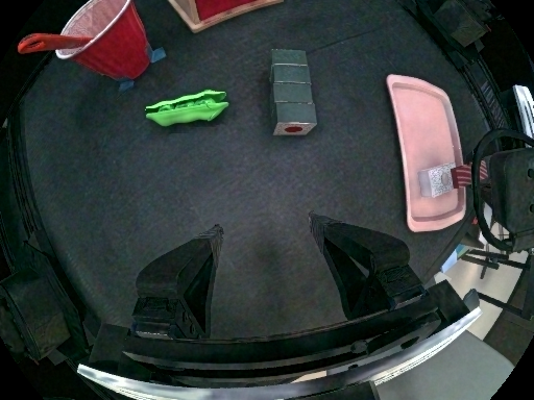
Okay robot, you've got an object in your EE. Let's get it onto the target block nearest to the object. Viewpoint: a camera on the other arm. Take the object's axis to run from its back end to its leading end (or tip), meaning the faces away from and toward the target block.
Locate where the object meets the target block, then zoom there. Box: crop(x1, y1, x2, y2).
crop(410, 110, 520, 220)
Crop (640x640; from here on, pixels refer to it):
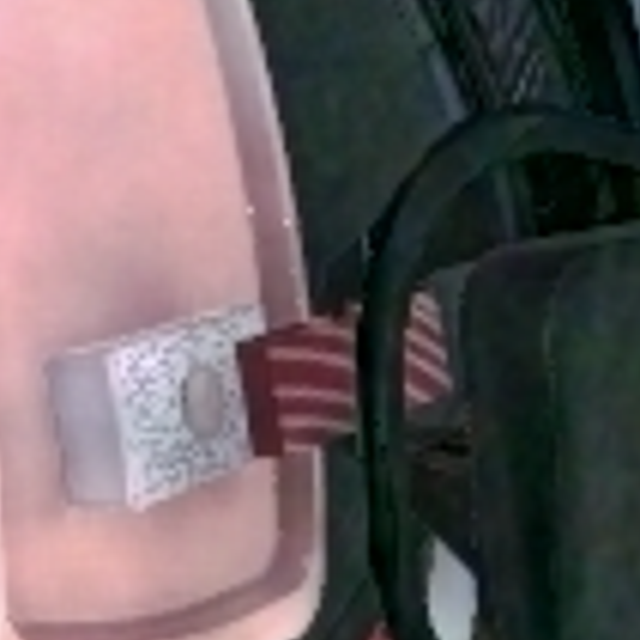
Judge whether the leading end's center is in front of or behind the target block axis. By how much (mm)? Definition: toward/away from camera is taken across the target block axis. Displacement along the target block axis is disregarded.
Unclear from this view: somewhere between 4.0 mm behind and 16.0 mm behind. A closer look or another angle would help.
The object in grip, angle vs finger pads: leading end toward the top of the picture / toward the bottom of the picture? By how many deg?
Can't tell exactly from this view: probably between 25° up and 20° down. A closer look or another angle would help.
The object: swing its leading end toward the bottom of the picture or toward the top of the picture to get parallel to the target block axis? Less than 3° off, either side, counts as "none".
none
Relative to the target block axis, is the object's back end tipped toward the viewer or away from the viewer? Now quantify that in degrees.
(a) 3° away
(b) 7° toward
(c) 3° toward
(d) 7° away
b
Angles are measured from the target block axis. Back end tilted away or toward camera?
toward
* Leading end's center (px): (334, 368)
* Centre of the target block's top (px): (207, 401)
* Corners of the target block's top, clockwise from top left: (108, 349), (264, 302), (288, 447), (136, 515)
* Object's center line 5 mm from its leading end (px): (349, 367)
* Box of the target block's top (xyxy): [108, 302, 288, 515]
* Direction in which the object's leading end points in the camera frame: [0.05, -0.05, 1.00]
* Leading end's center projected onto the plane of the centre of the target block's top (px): (235, 378)
